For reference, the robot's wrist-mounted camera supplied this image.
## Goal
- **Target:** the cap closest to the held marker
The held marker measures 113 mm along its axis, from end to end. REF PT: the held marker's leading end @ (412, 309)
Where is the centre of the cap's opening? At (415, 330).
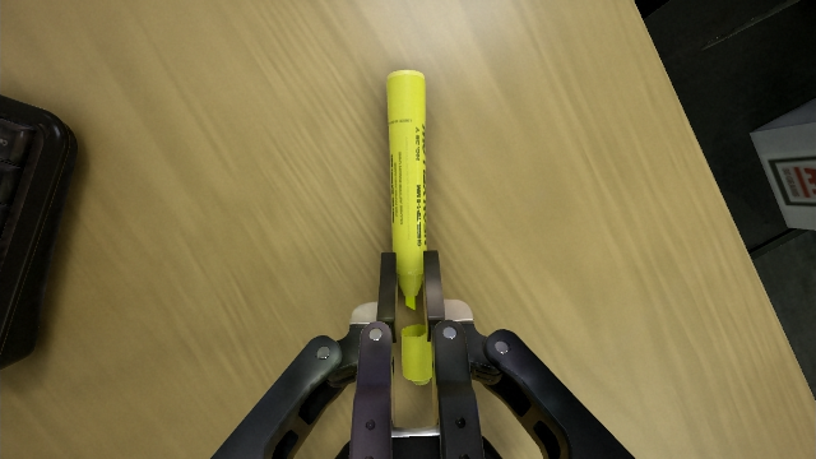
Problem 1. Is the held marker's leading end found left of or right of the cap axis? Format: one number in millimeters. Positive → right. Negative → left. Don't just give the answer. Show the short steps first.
Leading end at (412, 309), cap at (415, 330)
Gap along the axis ≈ 12.2 mm
Pushed straight in, it lands at (415, 332)
Its miss has a component of 0.4 px right
Scale that way ≈ 1.94 px/mm
Offset = 0.4 / 1.94 = 0.2 mm
So: 0.2

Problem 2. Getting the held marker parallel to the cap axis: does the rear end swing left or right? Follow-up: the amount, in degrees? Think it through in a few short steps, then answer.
Leading end at (412, 309)
50 mm back along its center line: (410, 210)
If it were straight, that would be at (400, 211)
The difference has a component of 10.3 px right
At about 2.04 px/mm, that's 10.3 / 2.04 = 5.0 mm
Its rear end leans asin(5.0 / 50) = 6° that way, so its leading end points left
So: 6° left

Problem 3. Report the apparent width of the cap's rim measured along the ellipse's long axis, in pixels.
25

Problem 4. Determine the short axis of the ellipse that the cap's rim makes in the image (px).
11

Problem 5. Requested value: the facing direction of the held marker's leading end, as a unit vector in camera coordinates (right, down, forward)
[0.02, 0.99, 0.12]
